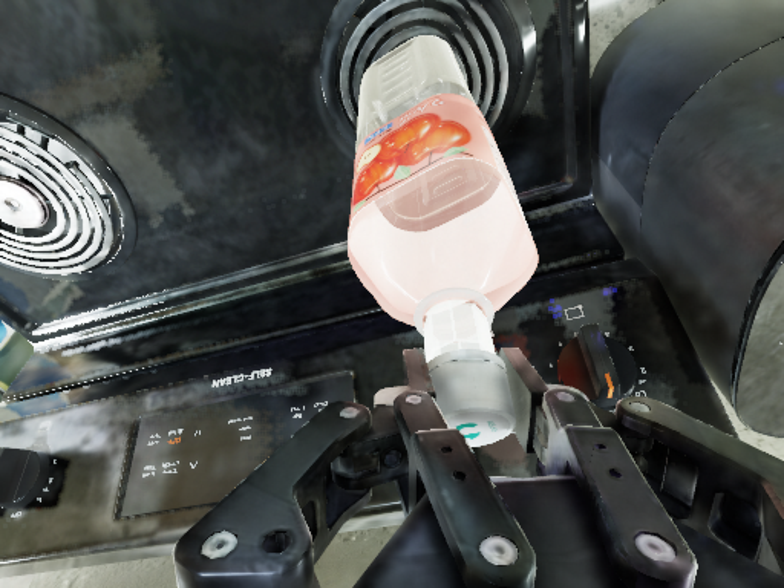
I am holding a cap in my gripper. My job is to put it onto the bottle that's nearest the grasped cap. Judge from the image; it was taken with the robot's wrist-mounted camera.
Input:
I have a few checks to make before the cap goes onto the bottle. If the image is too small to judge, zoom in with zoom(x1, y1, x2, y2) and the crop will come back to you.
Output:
zoom(380, 310, 540, 470)
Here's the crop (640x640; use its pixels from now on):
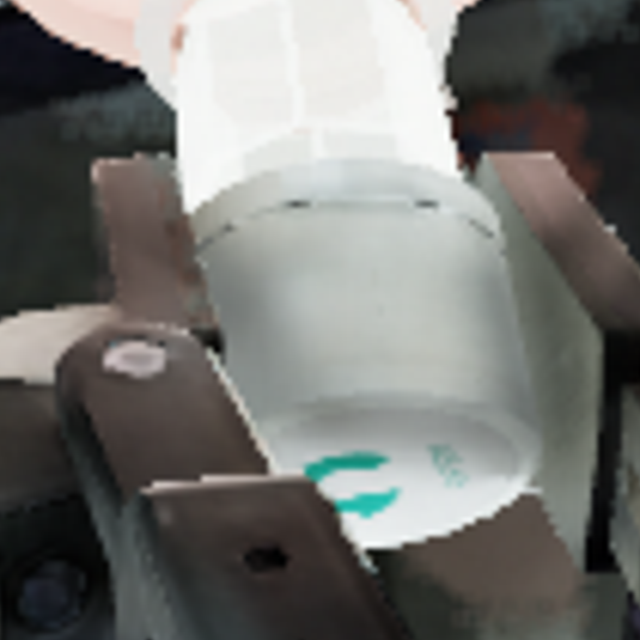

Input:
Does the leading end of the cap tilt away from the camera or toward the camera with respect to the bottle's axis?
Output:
toward

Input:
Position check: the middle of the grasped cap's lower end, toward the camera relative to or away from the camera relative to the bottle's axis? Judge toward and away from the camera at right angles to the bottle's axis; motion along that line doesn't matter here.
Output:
away

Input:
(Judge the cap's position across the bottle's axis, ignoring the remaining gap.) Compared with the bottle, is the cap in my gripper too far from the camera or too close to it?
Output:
It's too far from the camera.
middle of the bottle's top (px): (320, 205)
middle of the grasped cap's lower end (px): (331, 249)
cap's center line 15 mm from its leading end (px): (355, 394)
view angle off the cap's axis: 59°
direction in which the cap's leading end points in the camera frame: [-0.03, -0.74, 0.67]
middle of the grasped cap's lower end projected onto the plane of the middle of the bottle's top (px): (326, 218)
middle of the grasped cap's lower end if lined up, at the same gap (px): (325, 236)
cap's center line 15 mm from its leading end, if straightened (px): (354, 387)
